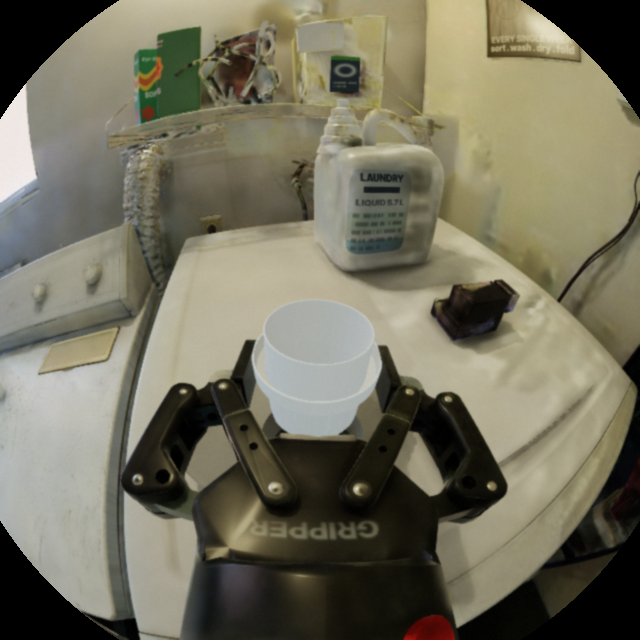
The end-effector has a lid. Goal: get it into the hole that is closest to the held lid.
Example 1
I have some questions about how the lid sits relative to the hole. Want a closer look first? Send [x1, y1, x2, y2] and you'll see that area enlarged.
[210, 320, 470, 580]
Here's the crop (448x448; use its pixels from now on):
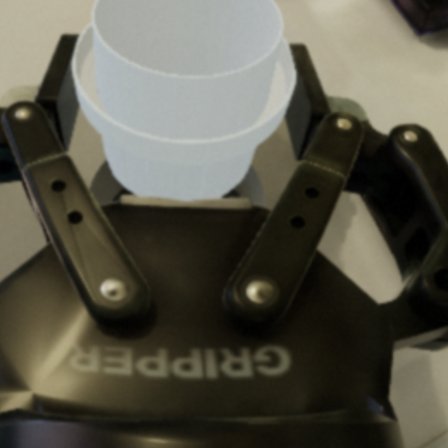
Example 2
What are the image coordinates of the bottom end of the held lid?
[178, 145]
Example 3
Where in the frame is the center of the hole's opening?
[175, 202]
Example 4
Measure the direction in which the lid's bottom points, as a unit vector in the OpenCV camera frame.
[-0.06, 0.83, 0.55]
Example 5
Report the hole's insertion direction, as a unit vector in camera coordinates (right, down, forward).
[0.00, 0.77, 0.64]
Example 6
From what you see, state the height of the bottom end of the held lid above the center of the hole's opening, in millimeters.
4.8
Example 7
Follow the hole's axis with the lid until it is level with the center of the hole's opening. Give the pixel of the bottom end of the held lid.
[178, 151]
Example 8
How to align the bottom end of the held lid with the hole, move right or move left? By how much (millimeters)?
2.1 mm left
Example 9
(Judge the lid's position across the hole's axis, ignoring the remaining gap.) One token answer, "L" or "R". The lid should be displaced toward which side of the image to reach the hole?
L
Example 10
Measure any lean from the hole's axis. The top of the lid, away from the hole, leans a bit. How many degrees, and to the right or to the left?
4.0° to the right
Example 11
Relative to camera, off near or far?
Far
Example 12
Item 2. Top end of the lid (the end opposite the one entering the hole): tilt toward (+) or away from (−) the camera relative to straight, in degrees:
-6.0°
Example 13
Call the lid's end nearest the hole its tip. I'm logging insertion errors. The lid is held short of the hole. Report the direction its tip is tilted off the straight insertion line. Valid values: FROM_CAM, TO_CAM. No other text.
TO_CAM
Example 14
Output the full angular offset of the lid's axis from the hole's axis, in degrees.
7.2
